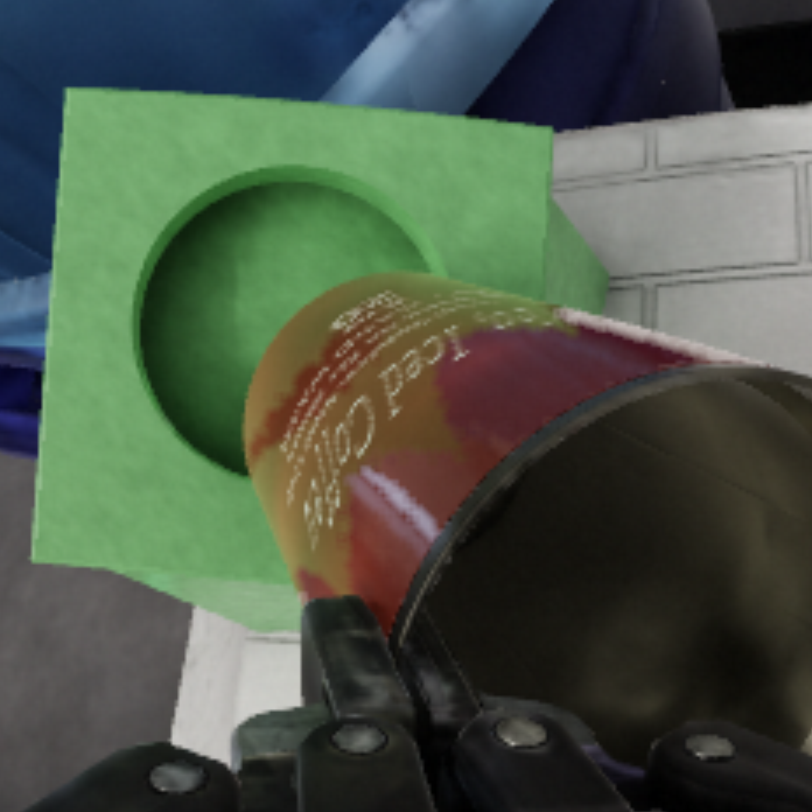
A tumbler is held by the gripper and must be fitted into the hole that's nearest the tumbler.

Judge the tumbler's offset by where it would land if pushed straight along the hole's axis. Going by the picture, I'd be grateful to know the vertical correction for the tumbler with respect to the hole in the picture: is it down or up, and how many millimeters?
Up, 22.7 mm
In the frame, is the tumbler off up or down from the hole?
down
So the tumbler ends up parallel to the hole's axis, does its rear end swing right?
No
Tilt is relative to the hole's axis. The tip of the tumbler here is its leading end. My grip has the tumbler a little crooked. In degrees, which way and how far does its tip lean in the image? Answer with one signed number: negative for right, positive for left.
11°
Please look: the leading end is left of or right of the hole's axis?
Right
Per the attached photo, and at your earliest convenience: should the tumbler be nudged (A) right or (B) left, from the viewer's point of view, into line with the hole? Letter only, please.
B
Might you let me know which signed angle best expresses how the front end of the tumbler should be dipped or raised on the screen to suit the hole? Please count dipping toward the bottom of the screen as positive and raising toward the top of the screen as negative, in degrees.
+14°
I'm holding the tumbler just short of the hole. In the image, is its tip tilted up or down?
Up
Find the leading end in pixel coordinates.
(394,424)
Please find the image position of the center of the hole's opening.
(294,325)
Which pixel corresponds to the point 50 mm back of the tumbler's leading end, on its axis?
(469,490)
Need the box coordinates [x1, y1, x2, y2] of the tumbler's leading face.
[242, 270, 537, 569]
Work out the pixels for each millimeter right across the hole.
4.3
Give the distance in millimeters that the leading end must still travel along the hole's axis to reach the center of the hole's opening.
Unclear when looking along the axis: about 1 to 33 mm. A side view would help.
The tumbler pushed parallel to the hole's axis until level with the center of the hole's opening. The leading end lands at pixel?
(387,424)
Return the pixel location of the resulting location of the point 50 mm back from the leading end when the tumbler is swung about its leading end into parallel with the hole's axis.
(420,424)
